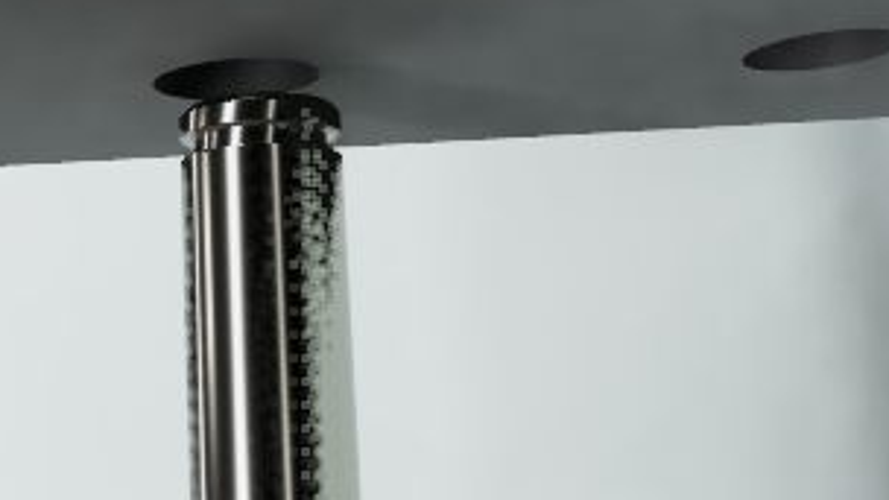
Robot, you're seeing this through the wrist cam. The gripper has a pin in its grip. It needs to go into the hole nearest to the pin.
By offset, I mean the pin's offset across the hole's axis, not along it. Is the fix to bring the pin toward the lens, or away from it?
Away from the lens, 1.6 mm.
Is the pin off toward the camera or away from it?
toward
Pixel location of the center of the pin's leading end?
(259, 109)
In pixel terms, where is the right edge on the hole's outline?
(321, 74)
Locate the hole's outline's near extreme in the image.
(235, 58)
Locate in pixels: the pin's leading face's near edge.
(258, 90)
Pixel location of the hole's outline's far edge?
(239, 99)
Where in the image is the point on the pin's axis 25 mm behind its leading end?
(273, 456)
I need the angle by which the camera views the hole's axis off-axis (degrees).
76°
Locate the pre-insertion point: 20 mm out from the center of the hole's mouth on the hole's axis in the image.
(255, 347)
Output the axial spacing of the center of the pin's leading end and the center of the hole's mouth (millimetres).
2.8 mm
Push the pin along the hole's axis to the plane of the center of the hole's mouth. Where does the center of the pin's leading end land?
(257, 73)
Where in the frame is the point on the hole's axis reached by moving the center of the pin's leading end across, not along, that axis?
(239, 115)
